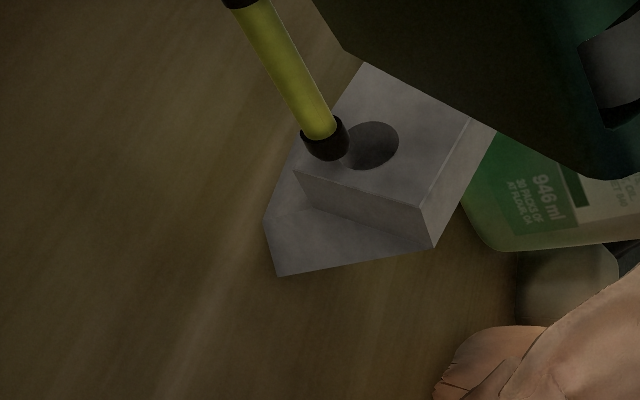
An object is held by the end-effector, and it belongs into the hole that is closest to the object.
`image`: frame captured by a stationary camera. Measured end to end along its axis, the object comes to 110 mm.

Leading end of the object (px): [332, 149]
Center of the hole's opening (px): [367, 145]
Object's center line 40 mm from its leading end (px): [281, 31]
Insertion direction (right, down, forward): [0.30, 0.57, 0.77]
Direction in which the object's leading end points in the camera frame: [0.32, 0.66, 0.69]
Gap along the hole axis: 6 mm
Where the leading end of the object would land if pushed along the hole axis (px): [338, 162]

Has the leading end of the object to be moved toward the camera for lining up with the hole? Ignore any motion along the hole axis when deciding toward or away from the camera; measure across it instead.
No

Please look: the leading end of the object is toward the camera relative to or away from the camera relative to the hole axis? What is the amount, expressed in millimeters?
Toward, 2 mm

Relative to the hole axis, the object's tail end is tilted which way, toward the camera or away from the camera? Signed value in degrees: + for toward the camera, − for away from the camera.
-6.8

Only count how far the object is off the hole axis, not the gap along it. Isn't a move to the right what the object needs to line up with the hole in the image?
Yes
